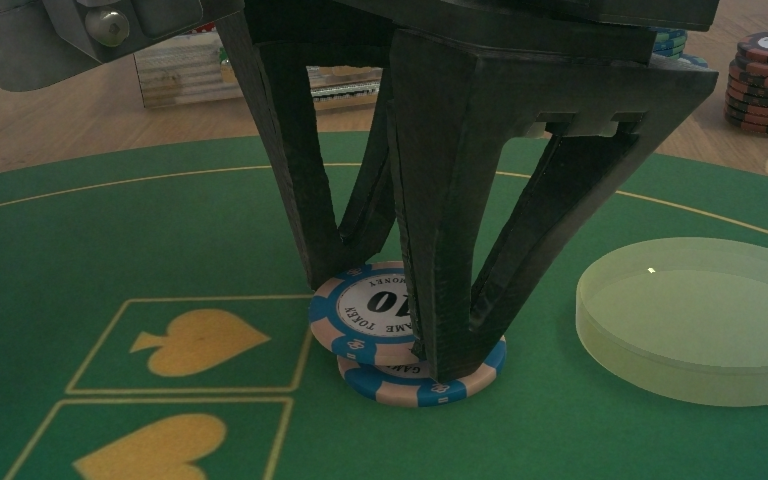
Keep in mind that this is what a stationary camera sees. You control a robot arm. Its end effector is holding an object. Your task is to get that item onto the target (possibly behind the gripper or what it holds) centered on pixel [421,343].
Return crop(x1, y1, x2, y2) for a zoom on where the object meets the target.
crop(190, 80, 590, 480)
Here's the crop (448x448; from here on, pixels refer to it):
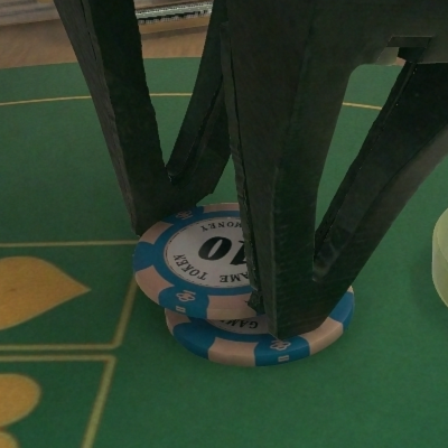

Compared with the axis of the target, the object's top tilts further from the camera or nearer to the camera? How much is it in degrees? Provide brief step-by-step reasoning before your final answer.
If it were straight, the object would be seen about 58° from end-on
It's seen about 55° from end-on
Its top leans 58 - 55 = 3° nearer to the camera, so its lower end points further from the camera
Final answer: 3 degrees nearer

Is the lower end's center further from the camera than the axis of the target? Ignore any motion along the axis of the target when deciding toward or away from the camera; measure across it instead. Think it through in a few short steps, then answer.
Lower end at [226, 263], target at [258, 295]
Gap along the axis ≈ 5.3 mm
Pushed straight on, it lands at [228, 283]
Its miss has a component of 13.8 px further from the camera
Scale that way ≈ 2.6 px/mm
Offset = 13.8 / 2.6 = 5.3 mm
Final answer: yes

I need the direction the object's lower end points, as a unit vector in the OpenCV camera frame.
[0.04, 0.86, 0.50]

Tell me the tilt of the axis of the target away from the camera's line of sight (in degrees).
56
